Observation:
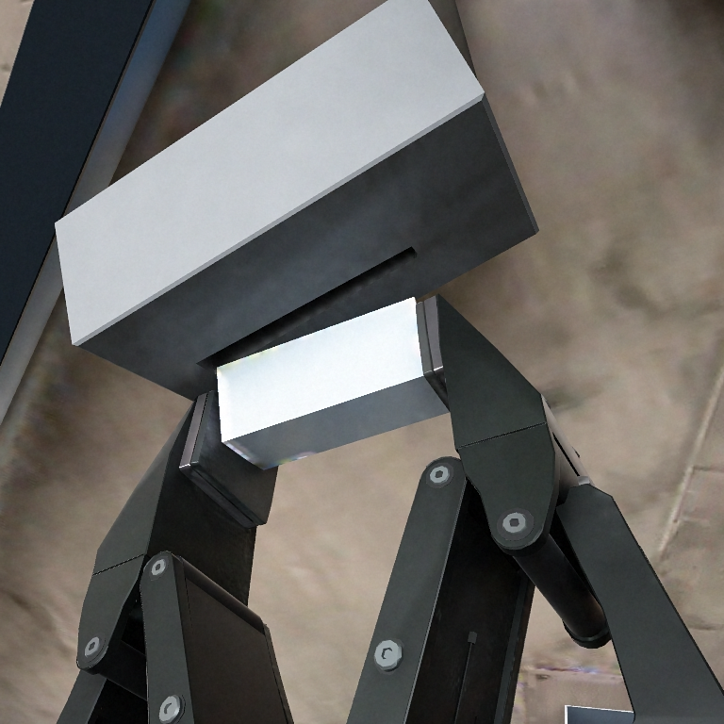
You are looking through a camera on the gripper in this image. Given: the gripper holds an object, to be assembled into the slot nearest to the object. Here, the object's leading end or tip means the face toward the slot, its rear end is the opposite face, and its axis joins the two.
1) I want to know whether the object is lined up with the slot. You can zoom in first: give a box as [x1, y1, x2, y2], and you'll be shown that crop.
[170, 70, 550, 450]
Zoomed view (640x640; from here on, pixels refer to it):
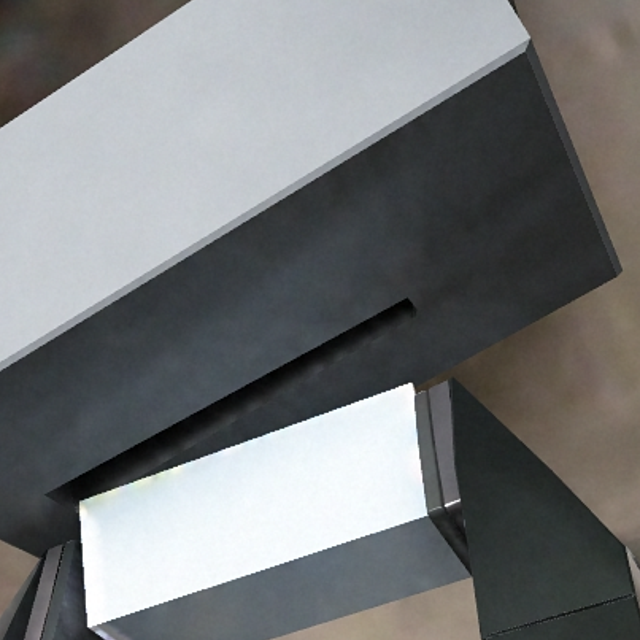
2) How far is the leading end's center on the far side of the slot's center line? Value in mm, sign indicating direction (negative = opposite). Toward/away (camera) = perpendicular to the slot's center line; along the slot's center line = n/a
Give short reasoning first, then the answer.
Leading end at (238, 445), slot at (227, 406)
Gap along the axis ≈ 5.1 mm
Pushed straight in, it lands at (227, 413)
Its miss has a component of 6.7 px away from the camera
Scale that way ≈ 4.37 px/mm
Offset = 6.7 / 4.37 = 1.5 mm
=> 1.5
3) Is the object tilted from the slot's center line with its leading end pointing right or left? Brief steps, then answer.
Leading end at (238, 445)
10 mm back along its center line: (245, 513)
If it were straight, that would be at (261, 510)
The difference has a component of 16.0 px left
At about 8.22 px/mm, that's 16.0 / 8.22 = 1.9 mm
Its rear end leans asin(1.9 / 10) = 11° that way, so its leading end points right
=> right
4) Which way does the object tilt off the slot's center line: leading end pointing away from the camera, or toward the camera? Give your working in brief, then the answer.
If it were straight, the object would be seen about 58° from end-on
It's seen about 57° from end-on
Its rear end leans 58 - 57 = 1° toward the camera, so its leading end points away from the camera
=> away
